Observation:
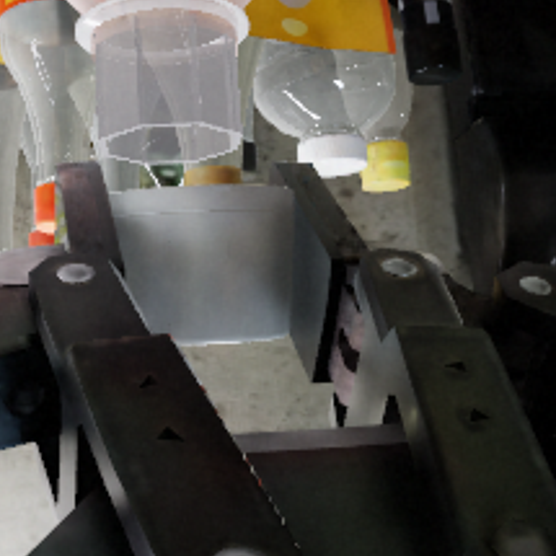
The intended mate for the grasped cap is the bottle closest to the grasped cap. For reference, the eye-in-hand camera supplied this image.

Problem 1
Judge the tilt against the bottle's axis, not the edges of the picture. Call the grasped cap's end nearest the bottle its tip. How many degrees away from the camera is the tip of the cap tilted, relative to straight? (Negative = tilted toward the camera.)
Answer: -8°
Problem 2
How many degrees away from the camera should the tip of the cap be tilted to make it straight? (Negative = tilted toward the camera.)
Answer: 8°
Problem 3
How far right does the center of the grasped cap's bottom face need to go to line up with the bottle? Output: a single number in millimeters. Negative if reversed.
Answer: -3.8
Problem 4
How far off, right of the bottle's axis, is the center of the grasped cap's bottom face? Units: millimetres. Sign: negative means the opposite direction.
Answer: 3.8
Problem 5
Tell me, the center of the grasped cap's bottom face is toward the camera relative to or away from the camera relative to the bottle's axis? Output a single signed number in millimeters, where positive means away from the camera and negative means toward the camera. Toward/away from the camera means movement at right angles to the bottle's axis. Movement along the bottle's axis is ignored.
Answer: -13.2
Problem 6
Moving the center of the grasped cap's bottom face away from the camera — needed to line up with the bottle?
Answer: Yes
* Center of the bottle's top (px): (169, 145)
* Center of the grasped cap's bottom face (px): (194, 195)
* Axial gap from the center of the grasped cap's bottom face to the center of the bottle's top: 12.5 mm
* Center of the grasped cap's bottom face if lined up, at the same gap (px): (172, 213)
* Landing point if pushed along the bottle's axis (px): (190, 121)
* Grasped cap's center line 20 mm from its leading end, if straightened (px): (199, 317)
